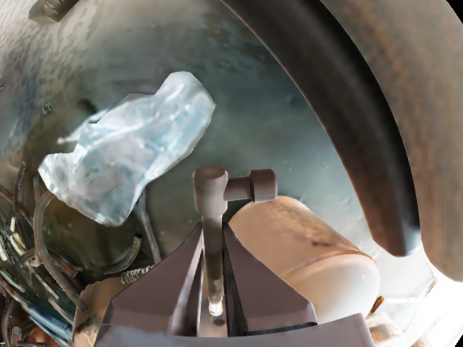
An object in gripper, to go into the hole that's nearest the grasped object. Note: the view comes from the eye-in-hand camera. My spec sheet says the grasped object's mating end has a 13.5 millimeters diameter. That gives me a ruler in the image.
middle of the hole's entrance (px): (218, 318)
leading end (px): (215, 310)
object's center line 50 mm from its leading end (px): (214, 288)
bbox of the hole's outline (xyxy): [210, 311, 227, 325]
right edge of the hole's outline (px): (227, 318)
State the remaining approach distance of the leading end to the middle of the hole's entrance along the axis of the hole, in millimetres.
Can't tell exactly at this size: probably 5 to 30 mm. A closer look would help.
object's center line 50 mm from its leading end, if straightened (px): (215, 287)
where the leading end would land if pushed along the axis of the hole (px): (216, 318)
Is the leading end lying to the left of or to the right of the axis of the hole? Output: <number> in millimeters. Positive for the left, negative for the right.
3.0
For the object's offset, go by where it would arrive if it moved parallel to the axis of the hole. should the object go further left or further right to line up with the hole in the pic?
further right
